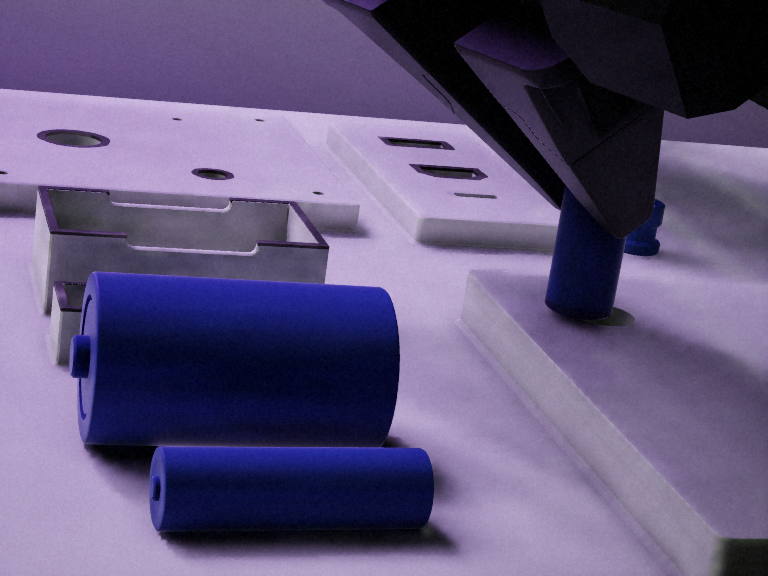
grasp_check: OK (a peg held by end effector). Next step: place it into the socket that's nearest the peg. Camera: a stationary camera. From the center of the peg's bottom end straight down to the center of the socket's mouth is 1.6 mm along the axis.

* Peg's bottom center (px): (578, 309)
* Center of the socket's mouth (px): (600, 313)
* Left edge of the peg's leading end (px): (544, 302)
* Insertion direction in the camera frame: [-0.13, 0.95, 0.30]
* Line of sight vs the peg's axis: 73°
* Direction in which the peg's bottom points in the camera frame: [-0.14, 0.94, 0.30]
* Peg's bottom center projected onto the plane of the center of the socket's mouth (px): (576, 315)
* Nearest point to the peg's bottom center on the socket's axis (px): (601, 307)

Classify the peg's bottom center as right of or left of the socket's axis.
Left

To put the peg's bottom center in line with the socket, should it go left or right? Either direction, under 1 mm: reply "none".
Right

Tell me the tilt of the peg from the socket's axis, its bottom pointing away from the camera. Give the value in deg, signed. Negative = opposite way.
0

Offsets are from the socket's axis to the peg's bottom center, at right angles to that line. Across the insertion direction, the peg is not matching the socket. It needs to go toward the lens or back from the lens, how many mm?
Back from the lens, 5 mm.
